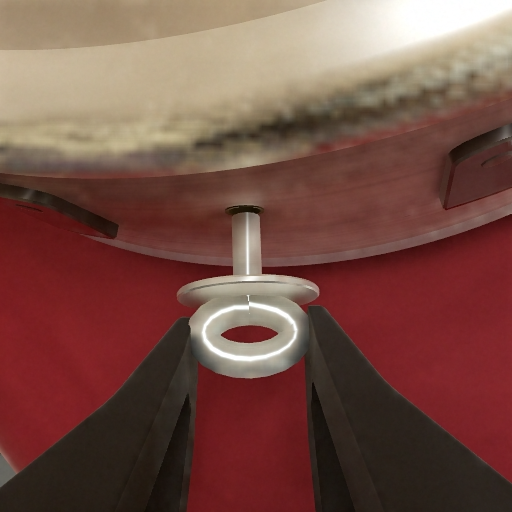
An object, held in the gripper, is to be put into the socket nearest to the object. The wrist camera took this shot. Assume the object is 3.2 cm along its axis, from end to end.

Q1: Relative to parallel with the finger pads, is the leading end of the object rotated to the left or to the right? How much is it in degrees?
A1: Left, 2°

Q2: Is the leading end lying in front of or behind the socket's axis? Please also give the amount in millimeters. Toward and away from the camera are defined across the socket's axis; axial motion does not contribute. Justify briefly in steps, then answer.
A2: Leading end at (245, 217), socket at (244, 211)
Gap along the axis ≈ 1.1 mm
Pushed straight in, it lands at (245, 211)
Its miss has a component of 0.1 px toward the viewer
Scale that way ≈ 1.24 px/mm
Offset = 0.1 / 1.24 = 0.1 mm
=> In front, 0.1 mm

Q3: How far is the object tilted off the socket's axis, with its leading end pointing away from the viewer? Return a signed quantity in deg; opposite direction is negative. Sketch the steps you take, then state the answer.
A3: If it were straight, the object would be seen about 76° from end-on
It's seen about 70° from end-on
Its tail end leans 76 - 70 = 6° toward the viewer, so its leading end points away from the viewer
=> 6

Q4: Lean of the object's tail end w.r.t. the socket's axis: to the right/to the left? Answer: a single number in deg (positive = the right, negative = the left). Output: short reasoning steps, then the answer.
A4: Leading end at (245, 217)
30 mm back along its center line: (250, 369)
If it were straight, that would be at (248, 370)
The difference has a component of 1.7 px to the right
At about 5.32 px/mm, that's 1.7 / 5.32 = 0.3 mm
Its tail end leans asin(0.3 / 30) = 1° that way, so its leading end points to the left
=> 1

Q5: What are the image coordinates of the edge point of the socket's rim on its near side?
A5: (244, 207)

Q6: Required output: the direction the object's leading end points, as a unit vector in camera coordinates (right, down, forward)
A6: [-0.04, -0.96, 0.28]

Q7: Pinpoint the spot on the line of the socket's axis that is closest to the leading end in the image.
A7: (244, 217)
